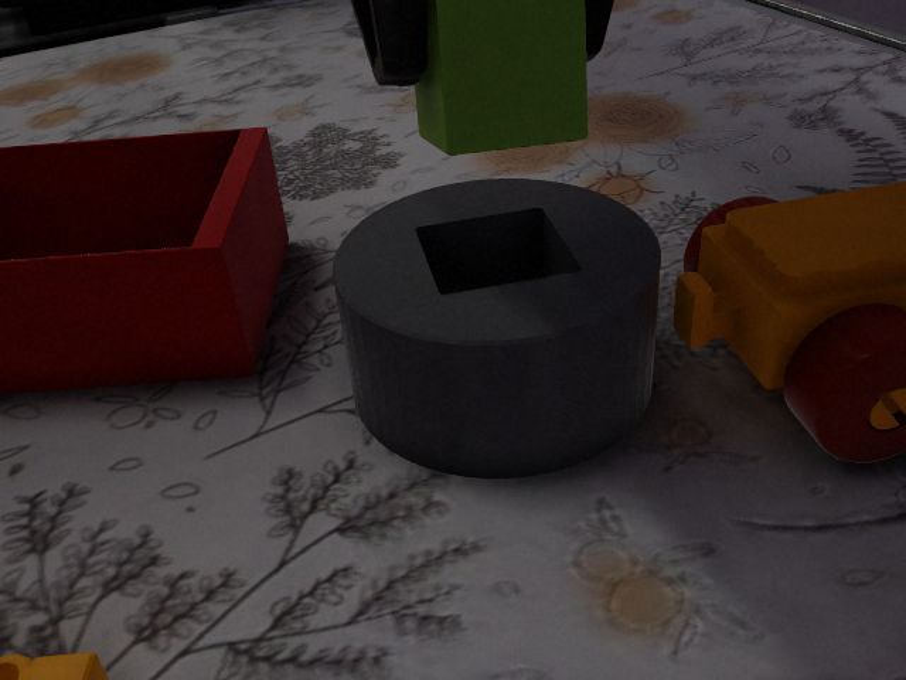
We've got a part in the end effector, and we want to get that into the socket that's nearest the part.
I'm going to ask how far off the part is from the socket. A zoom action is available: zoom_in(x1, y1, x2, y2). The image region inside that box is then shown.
zoom_in(210, 0, 740, 530)
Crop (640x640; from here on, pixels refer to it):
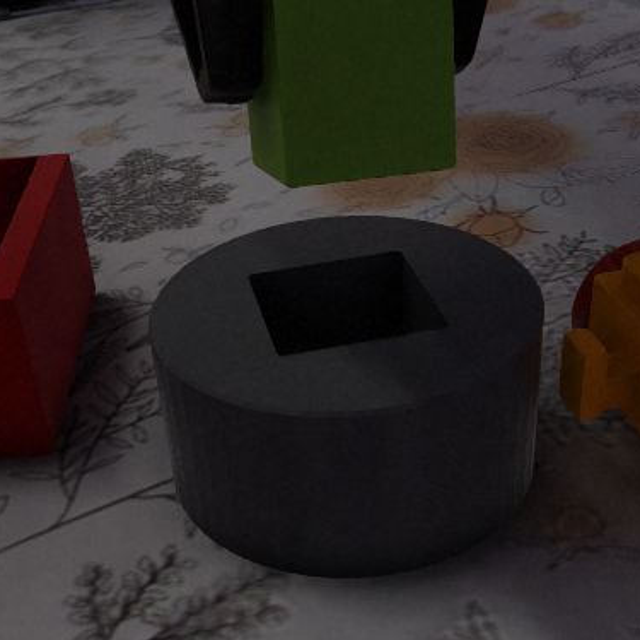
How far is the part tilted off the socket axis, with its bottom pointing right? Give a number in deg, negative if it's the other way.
+1
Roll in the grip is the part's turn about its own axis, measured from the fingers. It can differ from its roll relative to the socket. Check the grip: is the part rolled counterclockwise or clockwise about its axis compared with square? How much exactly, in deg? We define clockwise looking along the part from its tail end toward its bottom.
Counterclockwise, 1°
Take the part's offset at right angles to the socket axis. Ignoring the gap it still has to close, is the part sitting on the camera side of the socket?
Yes
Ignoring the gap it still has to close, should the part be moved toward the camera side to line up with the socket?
No
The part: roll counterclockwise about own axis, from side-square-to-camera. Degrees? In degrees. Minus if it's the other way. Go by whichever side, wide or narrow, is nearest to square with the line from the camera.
+15
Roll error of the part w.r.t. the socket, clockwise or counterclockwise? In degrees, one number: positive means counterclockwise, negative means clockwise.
+2
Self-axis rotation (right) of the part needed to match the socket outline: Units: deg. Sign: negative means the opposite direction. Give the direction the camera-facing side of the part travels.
-2
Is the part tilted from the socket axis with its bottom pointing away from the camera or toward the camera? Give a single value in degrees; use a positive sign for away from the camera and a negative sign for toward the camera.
-14
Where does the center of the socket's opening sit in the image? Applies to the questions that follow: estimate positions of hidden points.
(343, 299)
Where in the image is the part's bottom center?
(349, 167)
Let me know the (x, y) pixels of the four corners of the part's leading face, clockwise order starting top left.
(251, 166), (402, 149), (459, 169), (286, 190)
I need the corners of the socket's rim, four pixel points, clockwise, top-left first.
(246, 274), (400, 250), (450, 326), (277, 356)
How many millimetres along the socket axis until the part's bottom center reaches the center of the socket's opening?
23.5 mm
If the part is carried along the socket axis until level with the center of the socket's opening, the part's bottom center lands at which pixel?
(355, 305)
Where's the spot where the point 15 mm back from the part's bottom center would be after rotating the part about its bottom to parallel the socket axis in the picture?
(345, 67)
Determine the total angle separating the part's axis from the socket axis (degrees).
14°
